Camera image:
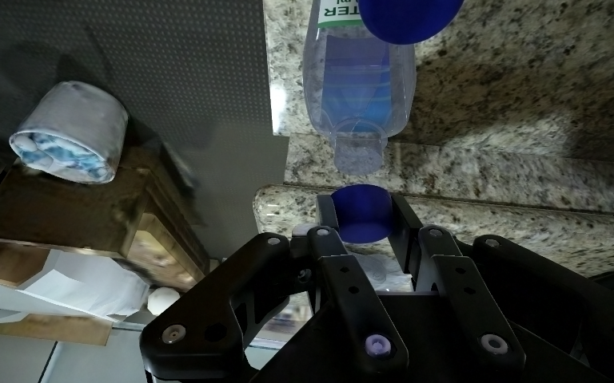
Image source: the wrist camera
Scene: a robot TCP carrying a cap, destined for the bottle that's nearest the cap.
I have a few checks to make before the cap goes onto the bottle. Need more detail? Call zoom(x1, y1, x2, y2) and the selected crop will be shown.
zoom(290, 110, 440, 260)
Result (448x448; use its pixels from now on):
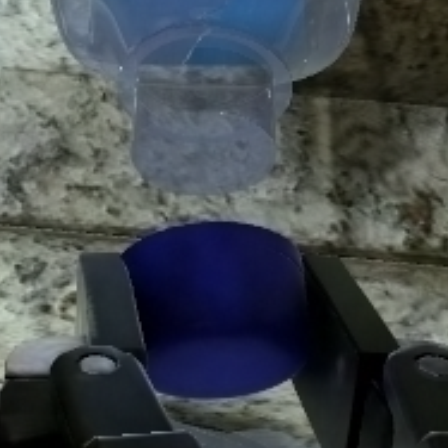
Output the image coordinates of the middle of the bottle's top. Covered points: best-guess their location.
(202, 156)
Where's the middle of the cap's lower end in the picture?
(206, 268)
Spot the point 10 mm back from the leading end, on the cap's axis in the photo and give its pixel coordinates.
(211, 322)
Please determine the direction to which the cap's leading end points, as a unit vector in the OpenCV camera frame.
[0.00, -0.85, 0.52]
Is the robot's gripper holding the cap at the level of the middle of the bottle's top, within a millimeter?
No
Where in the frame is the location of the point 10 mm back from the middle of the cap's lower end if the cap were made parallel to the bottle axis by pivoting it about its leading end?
(205, 322)
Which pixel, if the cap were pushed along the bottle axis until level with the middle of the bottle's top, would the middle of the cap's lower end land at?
(207, 163)
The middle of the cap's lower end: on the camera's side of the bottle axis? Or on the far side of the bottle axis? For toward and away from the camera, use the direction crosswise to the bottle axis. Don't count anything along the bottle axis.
Far side
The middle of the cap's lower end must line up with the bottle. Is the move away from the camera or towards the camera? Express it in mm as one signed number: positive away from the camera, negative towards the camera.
-2
